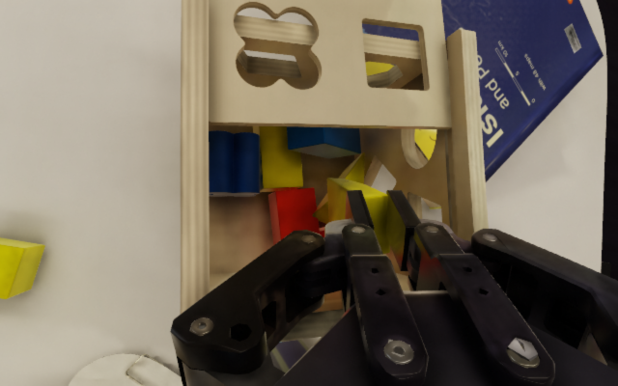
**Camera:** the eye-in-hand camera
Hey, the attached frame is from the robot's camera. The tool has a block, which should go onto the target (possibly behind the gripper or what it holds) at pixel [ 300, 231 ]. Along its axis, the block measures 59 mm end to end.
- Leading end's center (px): (337, 199)
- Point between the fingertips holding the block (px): (372, 207)
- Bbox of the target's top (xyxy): [275, 187, 324, 277]
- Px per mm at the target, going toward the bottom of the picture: 1.4
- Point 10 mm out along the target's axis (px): (304, 231)
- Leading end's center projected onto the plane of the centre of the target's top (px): (323, 201)
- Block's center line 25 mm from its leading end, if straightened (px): (354, 195)

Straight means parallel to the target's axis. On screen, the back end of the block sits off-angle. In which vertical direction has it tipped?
Down

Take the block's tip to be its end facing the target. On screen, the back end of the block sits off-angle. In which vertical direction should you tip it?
Up

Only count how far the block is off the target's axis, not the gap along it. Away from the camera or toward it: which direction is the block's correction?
Toward the camera.

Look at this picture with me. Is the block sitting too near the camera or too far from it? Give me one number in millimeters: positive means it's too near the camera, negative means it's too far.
-18 mm

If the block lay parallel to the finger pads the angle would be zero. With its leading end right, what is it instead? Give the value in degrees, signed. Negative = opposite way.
-14

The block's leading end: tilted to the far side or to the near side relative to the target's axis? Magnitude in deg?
4° to the far side

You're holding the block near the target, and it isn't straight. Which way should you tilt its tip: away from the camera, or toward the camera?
toward
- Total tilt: 17°
